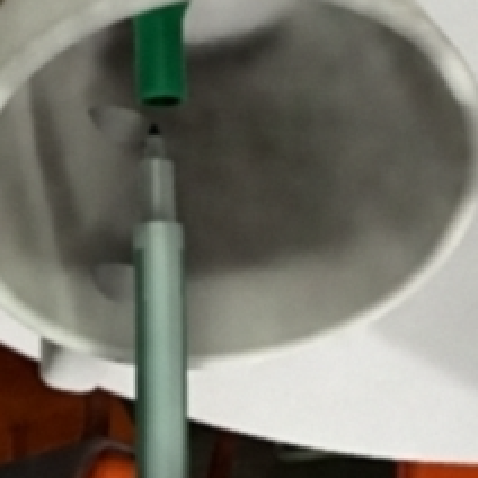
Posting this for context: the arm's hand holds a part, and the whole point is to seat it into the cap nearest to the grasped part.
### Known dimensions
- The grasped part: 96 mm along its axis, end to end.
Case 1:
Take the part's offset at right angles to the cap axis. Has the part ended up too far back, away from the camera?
No
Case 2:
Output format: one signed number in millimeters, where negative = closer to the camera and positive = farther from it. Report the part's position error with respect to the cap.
-3.5
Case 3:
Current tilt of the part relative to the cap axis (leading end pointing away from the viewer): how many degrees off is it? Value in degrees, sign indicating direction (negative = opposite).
2
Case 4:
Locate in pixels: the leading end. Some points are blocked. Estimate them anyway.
(153, 123)
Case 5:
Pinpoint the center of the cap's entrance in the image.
(162, 101)
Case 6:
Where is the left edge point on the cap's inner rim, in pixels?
(144, 101)
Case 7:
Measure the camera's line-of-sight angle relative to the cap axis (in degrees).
71
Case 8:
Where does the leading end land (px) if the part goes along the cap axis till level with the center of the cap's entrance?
(152, 96)
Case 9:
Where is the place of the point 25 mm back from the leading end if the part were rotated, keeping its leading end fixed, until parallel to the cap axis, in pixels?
(157, 245)
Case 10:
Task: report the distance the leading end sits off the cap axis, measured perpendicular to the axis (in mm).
4.0
